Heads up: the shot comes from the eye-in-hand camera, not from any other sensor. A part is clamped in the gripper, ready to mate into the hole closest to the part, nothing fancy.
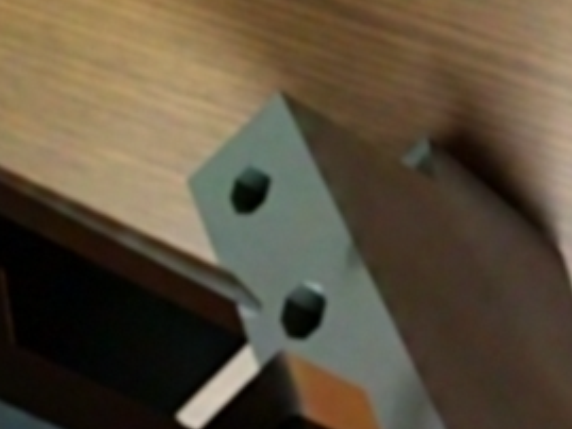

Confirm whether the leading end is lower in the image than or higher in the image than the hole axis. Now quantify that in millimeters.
2.9 mm lower
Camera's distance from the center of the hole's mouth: 26.7 cm
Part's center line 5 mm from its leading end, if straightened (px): (234, 297)
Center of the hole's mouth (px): (302, 311)

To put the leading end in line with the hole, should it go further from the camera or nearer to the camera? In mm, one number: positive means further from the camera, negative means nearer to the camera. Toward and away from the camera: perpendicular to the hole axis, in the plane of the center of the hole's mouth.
+4.3

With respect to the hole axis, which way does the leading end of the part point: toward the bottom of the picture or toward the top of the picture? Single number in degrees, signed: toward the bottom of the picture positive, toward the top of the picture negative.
-2.0
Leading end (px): (257, 309)
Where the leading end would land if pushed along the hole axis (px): (313, 337)
